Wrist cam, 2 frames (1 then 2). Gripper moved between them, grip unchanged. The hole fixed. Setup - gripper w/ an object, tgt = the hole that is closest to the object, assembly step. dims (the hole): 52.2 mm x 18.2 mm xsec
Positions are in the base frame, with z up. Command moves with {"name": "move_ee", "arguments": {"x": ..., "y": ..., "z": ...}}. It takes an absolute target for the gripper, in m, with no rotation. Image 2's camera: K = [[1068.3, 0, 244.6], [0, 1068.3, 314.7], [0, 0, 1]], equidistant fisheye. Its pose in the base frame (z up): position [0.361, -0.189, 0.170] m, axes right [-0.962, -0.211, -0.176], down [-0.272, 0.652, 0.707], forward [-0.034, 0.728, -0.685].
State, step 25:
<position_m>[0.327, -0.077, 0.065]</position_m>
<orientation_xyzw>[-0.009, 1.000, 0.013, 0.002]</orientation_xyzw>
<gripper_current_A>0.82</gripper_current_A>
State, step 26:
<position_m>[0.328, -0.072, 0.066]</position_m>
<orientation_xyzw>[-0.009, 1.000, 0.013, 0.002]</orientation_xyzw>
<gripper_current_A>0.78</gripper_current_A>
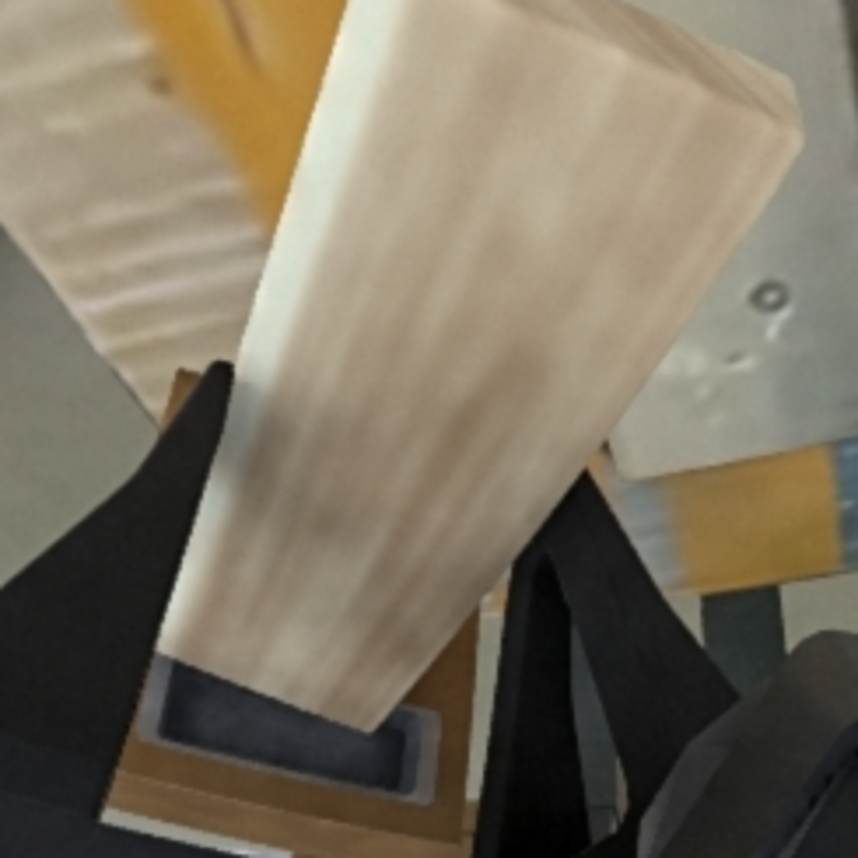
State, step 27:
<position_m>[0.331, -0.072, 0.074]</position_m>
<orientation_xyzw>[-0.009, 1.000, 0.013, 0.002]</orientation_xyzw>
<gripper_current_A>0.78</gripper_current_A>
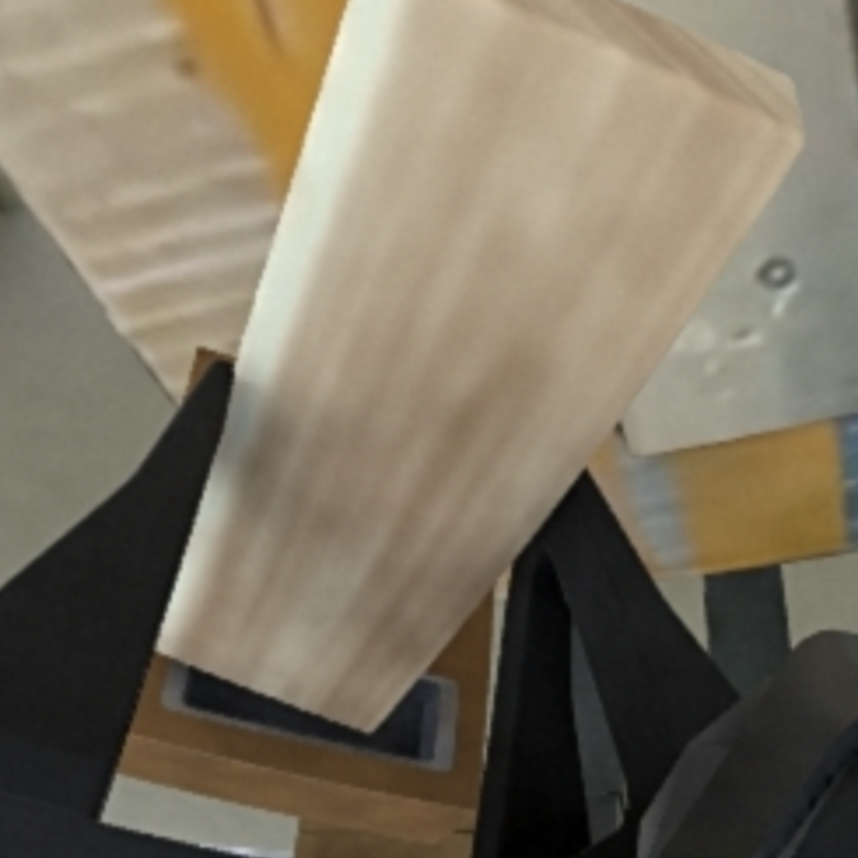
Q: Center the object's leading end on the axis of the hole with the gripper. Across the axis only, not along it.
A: {"name": "move_ee", "arguments": {"x": 0.320, "y": -0.072, "z": 0.077}}
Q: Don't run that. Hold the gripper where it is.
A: {"name": "move_ee", "arguments": {"x": 0.331, "y": -0.072, "z": 0.074}}
